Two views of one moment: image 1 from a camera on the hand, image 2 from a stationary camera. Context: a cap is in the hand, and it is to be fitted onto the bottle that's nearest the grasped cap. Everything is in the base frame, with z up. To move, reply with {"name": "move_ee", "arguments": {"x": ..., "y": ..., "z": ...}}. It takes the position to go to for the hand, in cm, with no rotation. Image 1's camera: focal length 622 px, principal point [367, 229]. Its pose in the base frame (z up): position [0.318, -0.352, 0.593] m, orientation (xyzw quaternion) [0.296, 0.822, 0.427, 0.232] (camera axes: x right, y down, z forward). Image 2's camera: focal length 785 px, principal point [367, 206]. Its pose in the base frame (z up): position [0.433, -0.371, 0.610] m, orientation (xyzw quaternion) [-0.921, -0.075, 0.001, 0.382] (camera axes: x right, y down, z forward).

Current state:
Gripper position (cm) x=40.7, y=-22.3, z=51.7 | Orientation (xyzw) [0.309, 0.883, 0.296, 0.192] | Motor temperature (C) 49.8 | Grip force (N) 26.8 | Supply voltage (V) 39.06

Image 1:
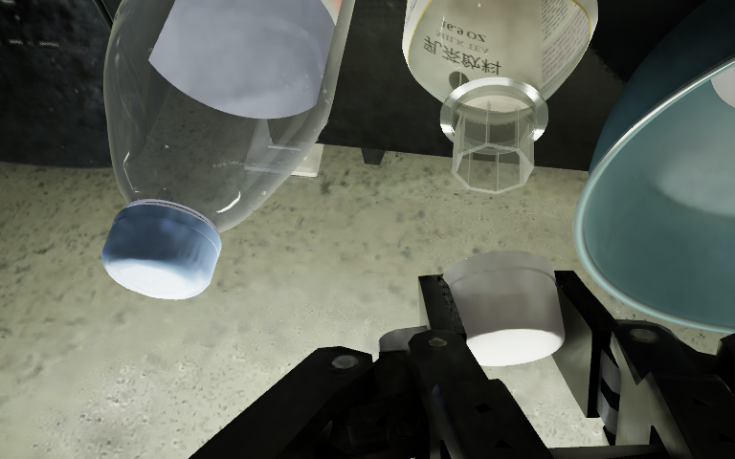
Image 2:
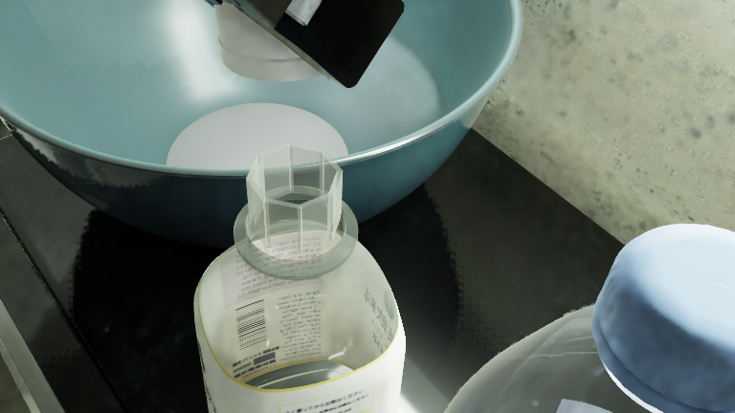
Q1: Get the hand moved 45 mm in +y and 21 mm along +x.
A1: {"name": "move_ee", "arguments": {"x": 42.8, "y": -17.8, "z": 51.7}}
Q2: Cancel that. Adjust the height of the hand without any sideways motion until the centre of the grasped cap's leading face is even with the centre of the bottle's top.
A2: {"name": "move_ee", "arguments": {"x": 40.7, "y": -22.3, "z": 48.2}}
